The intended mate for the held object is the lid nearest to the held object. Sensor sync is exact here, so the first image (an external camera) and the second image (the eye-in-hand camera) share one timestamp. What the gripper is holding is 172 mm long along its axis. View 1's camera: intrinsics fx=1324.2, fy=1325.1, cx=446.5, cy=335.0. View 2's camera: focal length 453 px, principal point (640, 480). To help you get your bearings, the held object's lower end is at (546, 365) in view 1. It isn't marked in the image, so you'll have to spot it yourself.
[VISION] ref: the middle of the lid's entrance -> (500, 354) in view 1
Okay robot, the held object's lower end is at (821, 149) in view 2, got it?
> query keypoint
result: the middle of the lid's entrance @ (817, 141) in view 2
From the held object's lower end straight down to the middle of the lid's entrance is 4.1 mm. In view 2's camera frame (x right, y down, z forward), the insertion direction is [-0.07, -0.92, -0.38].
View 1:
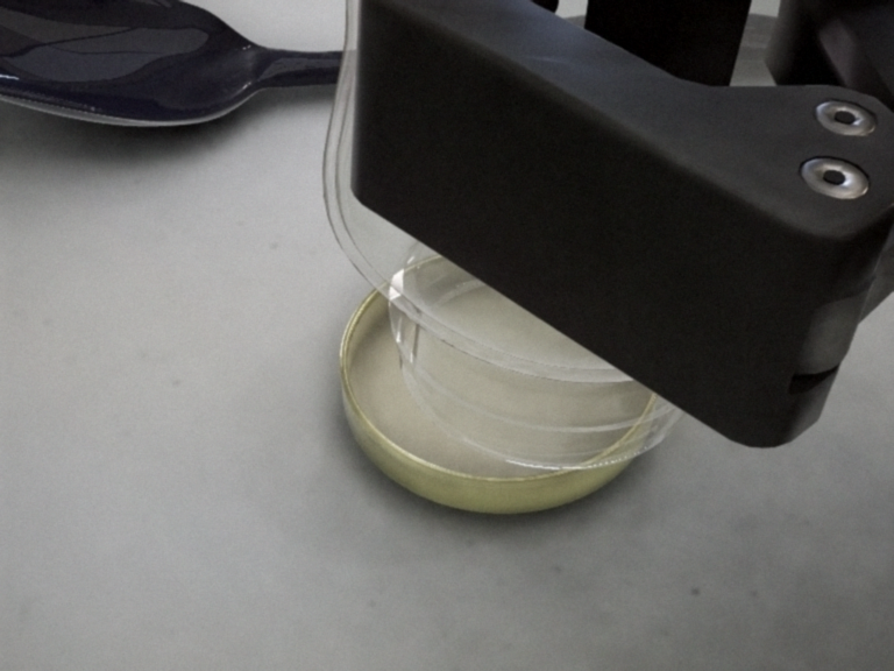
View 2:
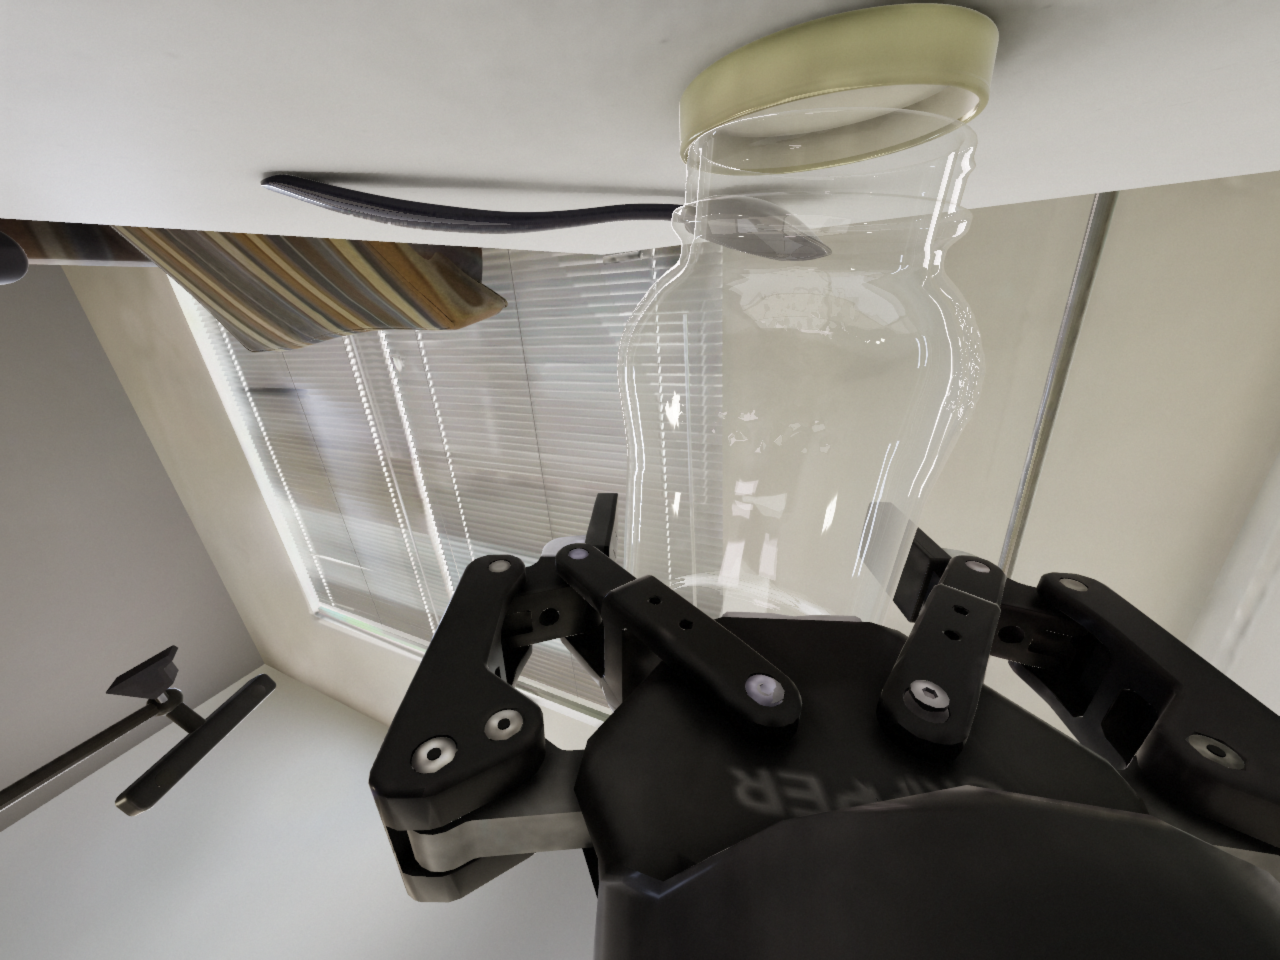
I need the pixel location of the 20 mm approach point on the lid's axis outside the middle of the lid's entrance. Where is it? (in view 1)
(502, 284)

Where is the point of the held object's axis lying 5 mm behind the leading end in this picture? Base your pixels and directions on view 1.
(548, 346)

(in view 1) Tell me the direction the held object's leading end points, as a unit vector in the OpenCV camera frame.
[-0.07, 0.75, 0.66]

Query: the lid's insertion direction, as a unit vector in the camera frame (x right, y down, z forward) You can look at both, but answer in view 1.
[0.00, 0.69, 0.73]

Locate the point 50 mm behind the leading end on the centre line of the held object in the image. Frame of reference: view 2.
(782, 376)

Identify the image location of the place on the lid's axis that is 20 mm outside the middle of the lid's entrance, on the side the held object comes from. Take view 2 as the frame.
(811, 235)

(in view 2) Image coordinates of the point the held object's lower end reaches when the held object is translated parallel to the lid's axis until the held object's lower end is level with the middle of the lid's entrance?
(822, 127)

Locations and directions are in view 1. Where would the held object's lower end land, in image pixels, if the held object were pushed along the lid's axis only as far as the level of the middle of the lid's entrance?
(544, 378)

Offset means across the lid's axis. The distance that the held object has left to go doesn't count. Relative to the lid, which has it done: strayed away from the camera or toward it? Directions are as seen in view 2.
toward

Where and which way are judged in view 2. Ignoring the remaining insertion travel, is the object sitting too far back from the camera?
No.

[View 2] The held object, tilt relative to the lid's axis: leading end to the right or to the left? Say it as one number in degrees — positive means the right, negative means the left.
7

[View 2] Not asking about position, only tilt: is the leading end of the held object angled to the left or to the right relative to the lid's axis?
right

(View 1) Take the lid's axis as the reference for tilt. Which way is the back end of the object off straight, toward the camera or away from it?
Away from the camera, by 6°.

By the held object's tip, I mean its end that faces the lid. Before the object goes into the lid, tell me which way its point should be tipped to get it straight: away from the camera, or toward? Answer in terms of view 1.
Away
